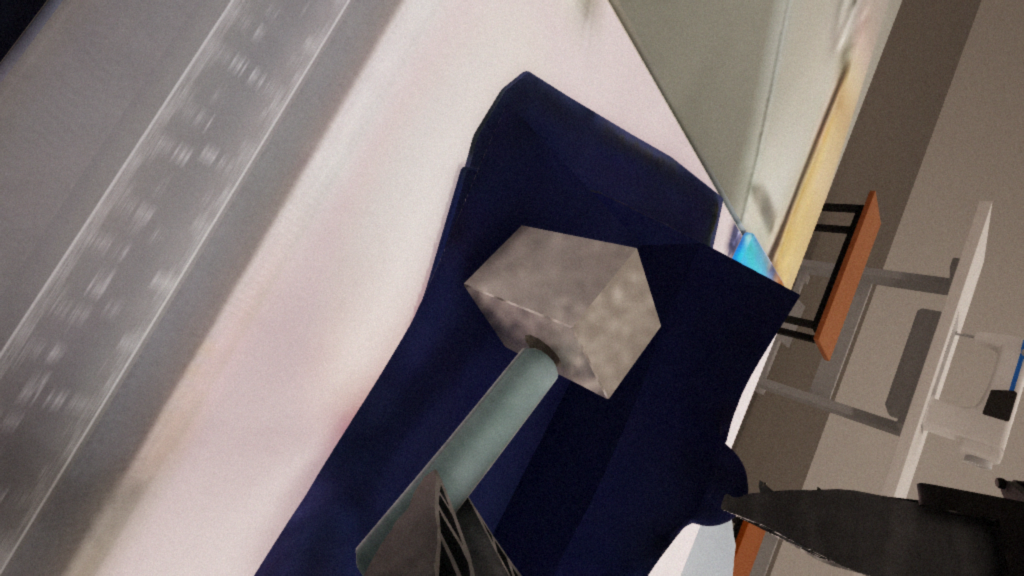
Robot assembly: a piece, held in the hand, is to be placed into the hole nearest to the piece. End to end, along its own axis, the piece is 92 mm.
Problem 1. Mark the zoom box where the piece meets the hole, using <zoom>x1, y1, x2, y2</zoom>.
<zoom>370, 290, 580, 500</zoom>
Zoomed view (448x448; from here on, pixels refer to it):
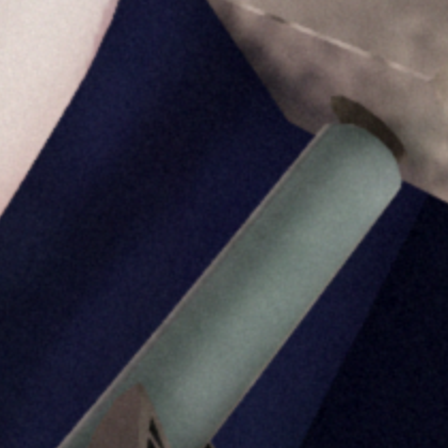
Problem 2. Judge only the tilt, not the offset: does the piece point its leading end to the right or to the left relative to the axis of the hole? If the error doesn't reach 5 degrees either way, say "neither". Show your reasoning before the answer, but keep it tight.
Leading end at x=371, y=145
50 mm back along its center line: x=191, y=371
If it were straight, that would be at x=188, y=368
The difference has a component of 4.5 px to the right
At about 6.13 px/mm, that's 4.5 / 6.13 = 0.7 mm
Its rear end leans asin(0.7 / 50) = 1° that way, so its leading end points to the left
So: neither
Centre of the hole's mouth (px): x=368, y=129
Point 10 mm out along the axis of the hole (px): x=335, y=169
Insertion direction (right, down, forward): [0.64, -0.68, 0.36]
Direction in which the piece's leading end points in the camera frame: [0.62, -0.68, 0.39]
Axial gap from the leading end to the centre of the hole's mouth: 2.3 mm
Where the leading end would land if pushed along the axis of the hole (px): x=378, y=136
